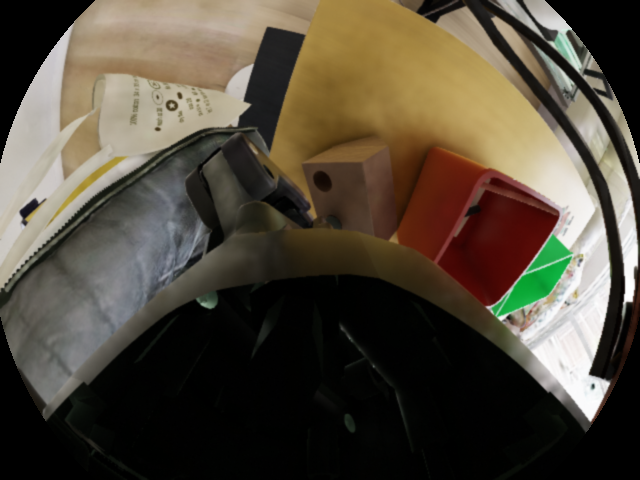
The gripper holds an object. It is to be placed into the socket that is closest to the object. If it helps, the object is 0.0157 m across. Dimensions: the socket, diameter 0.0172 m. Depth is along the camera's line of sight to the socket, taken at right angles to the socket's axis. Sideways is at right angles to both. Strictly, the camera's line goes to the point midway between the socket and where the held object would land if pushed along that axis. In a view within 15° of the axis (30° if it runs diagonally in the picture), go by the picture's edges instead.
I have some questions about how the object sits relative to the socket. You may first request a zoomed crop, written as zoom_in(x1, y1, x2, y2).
zoom_in(300, 180, 400, 280)
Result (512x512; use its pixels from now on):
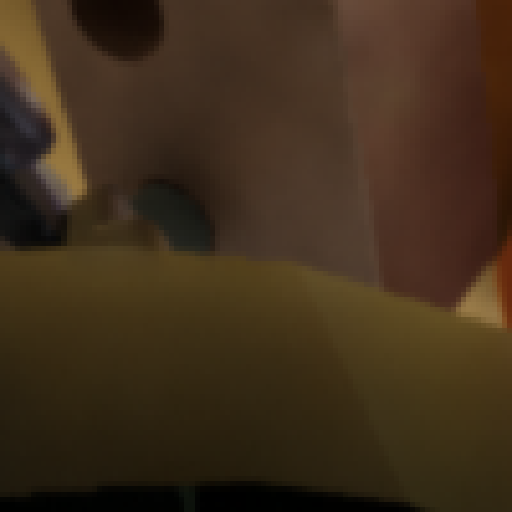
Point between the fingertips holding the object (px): (103, 289)
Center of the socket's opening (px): (170, 225)
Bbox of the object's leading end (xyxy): [130, 180, 216, 266]
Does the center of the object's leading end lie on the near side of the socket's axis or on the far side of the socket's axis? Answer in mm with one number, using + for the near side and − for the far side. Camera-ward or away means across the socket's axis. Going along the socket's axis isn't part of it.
1.6
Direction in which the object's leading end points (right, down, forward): [0.56, -0.54, 0.63]
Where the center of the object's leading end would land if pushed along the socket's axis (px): (176, 221)
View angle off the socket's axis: 51 degrees
